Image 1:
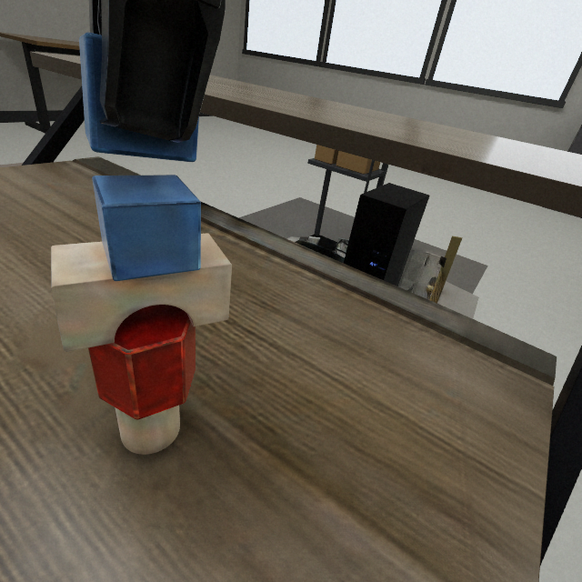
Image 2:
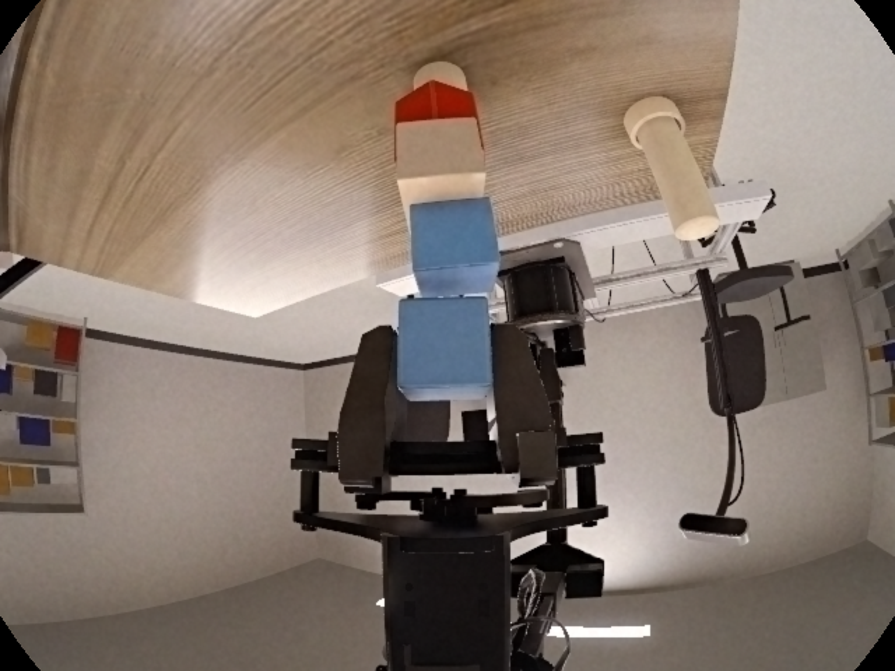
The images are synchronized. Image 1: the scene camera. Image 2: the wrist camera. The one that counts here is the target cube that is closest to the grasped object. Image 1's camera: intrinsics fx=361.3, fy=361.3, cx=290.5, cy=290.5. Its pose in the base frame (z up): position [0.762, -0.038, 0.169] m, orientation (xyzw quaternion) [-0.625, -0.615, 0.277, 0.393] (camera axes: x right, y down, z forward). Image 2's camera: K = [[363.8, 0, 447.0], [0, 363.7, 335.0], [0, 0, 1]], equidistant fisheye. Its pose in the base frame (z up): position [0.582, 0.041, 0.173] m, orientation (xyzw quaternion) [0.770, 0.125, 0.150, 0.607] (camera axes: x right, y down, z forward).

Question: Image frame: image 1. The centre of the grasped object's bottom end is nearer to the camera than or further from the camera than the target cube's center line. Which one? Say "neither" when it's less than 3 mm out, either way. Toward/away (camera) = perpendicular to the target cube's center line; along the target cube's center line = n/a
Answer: Further

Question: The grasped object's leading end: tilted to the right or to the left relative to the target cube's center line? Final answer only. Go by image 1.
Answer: Left

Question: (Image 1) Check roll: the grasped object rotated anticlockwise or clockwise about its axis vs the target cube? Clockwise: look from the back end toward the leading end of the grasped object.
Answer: Clockwise

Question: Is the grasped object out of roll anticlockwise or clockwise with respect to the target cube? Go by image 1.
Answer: Clockwise

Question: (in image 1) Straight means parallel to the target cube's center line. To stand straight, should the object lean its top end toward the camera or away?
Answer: toward
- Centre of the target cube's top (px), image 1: [145, 187]
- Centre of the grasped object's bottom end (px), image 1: [139, 149]
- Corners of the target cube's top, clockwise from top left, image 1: [91, 174], [178, 173], [202, 201], [100, 206]
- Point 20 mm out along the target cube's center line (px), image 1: [140, 124]
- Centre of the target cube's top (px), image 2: [456, 282]
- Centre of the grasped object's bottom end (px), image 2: [443, 313]
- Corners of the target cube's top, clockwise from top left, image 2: [410, 270], [501, 263], [493, 293], [420, 299]
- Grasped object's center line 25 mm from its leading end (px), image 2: [444, 382]
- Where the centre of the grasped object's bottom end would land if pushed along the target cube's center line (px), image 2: [441, 283]
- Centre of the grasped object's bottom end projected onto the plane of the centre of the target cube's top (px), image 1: [142, 182]

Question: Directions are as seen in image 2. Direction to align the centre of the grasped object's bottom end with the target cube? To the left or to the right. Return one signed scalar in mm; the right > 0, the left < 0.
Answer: 6

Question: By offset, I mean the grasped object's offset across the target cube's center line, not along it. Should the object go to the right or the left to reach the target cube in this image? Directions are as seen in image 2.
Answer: The right
